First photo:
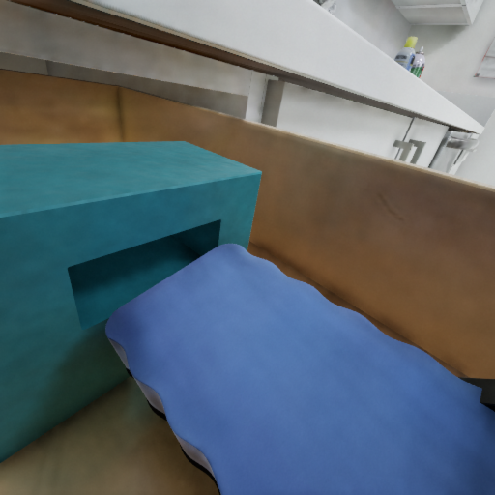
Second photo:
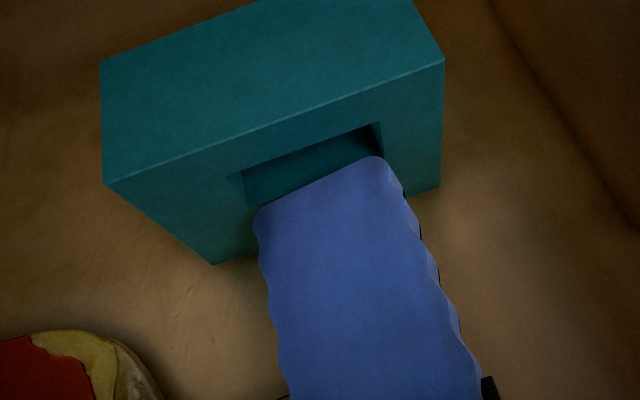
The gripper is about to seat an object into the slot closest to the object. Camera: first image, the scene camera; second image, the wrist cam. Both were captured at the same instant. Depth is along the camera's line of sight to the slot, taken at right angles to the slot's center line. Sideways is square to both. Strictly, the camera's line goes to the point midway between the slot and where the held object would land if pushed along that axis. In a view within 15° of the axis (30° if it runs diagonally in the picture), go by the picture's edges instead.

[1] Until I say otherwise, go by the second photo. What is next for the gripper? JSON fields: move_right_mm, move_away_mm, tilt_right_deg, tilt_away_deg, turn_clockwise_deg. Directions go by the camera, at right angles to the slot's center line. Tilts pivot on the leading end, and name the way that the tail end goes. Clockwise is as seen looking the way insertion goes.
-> {"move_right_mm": -2.3, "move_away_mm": -8.3, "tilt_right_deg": 0, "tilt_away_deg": 1, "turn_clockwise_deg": 11}
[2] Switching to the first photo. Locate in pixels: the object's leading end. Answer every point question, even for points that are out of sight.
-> [177, 294]
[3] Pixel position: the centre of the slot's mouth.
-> [161, 267]
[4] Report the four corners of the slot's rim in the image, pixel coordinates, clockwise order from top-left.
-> [65, 267], [221, 219], [215, 266], [82, 330]
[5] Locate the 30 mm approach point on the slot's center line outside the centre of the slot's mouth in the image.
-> [218, 316]
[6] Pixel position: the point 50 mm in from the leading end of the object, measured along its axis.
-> [291, 394]
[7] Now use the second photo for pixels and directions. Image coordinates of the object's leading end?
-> [324, 194]
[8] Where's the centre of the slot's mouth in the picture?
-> [308, 167]
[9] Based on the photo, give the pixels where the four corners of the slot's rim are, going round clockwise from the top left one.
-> [223, 176], [379, 120], [385, 159], [248, 207]
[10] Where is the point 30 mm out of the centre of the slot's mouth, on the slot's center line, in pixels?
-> [331, 241]
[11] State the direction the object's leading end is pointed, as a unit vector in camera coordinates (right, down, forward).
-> [-0.25, -0.82, 0.51]
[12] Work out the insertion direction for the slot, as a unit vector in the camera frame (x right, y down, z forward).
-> [-0.26, -0.83, 0.49]
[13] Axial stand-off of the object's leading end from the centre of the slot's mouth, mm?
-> 7.5 mm
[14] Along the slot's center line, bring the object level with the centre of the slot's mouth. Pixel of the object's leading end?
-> [318, 177]
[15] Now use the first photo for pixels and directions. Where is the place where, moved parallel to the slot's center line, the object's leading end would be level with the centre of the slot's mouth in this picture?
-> [166, 283]
